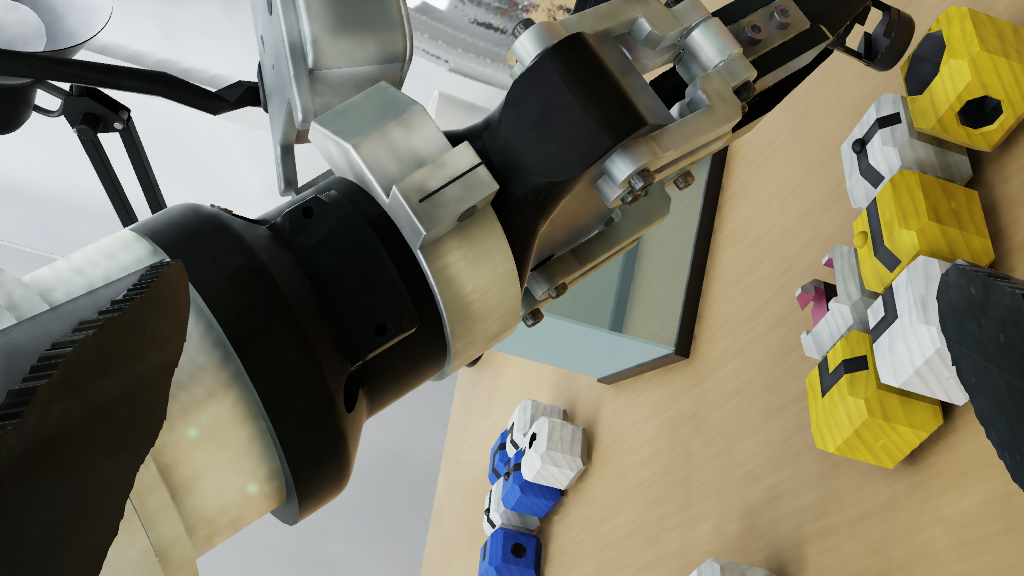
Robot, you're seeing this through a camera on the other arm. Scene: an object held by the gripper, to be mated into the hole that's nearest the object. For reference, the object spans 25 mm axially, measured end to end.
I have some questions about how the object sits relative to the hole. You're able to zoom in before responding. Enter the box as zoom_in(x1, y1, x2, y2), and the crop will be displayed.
zoom_in(810, 0, 960, 150)
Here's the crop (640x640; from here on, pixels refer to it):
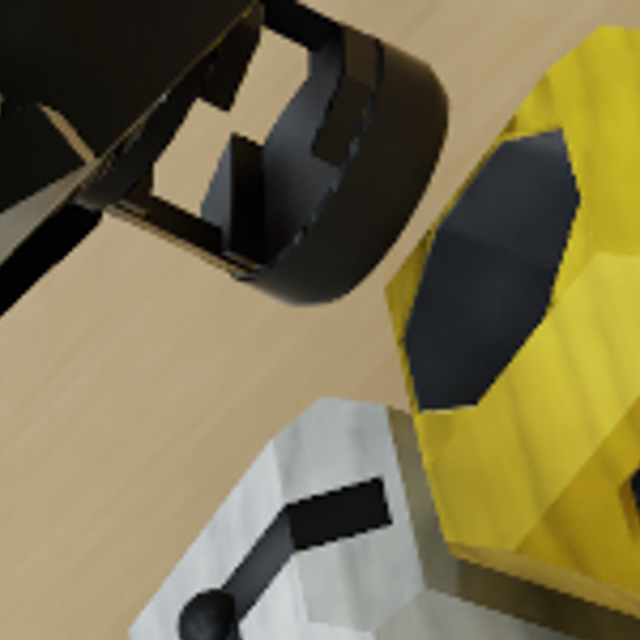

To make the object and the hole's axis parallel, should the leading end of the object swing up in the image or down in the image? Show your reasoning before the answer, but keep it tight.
Leading end at [380, 196]
10 mm back along its center line: [244, 129]
If it were straight, that would be at [241, 148]
The difference has a component of 19.1 px up in the image
At about 16.51 px/mm, that's 19.1 / 16.51 = 1.2 mm
Its tail end leans asin(1.2 / 10) = 7° that way, so its leading end points down in the image
Answer: up

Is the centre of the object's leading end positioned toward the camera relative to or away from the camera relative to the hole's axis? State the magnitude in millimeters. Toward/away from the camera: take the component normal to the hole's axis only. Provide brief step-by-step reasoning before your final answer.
Leading end at [380, 196], hole at [487, 270]
Gap along the axis ≈ 5.7 mm
Pushed straight in, it lands at [459, 223]
Its miss has a component of 43.4 px away from the camera
Scale that way ≈ 7.1 px/mm
Offset = 43.4 / 7.1 = 6.1 mm
Answer: away, 6.1 mm

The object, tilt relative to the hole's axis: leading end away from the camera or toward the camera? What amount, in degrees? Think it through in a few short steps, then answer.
If it were straight, the object would be seen about 65° from end-on
It's seen about 71° from end-on
Its tail end leans 71 - 65 = 6° away from the camera, so its leading end points toward the camera
Answer: toward, 6°
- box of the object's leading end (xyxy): [304, 76, 459, 316]
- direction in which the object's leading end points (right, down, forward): [0.91, 0.40, 0.13]
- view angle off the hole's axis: 64°
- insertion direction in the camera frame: [0.94, 0.26, 0.20]
